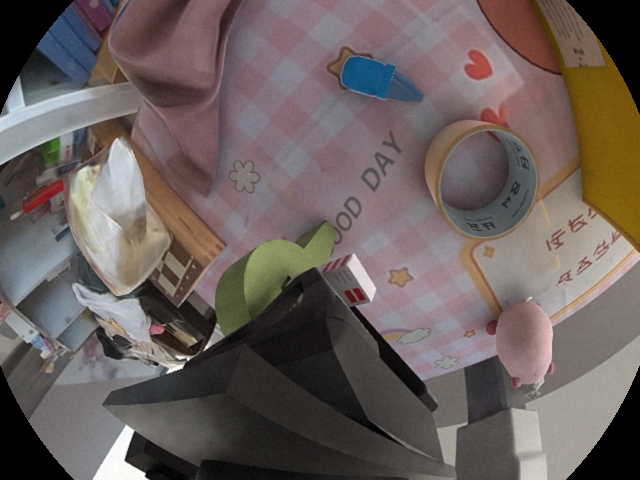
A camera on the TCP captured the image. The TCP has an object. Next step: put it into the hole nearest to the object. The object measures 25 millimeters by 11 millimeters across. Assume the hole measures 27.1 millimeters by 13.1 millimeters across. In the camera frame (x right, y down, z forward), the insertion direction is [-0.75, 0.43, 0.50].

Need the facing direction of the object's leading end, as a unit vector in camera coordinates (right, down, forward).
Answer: [-0.73, 0.33, 0.60]
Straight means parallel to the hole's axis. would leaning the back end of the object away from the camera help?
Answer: yes
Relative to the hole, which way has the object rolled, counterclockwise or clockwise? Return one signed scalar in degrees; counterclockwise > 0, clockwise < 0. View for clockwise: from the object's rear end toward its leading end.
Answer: -6
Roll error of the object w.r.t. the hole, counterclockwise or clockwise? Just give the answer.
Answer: Clockwise
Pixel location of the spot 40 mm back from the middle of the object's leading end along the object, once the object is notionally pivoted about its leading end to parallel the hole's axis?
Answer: (354, 272)
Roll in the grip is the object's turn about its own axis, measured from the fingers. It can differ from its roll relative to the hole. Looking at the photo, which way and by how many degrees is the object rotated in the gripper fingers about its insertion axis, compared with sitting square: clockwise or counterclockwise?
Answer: clockwise, 6°
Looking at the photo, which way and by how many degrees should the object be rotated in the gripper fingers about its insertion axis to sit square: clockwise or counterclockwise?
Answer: counterclockwise, 6°
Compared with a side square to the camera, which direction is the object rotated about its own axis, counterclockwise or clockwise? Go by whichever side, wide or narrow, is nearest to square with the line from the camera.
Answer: Counterclockwise
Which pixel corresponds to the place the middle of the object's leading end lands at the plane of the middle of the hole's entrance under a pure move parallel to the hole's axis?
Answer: (298, 296)
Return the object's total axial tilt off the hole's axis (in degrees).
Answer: 8°
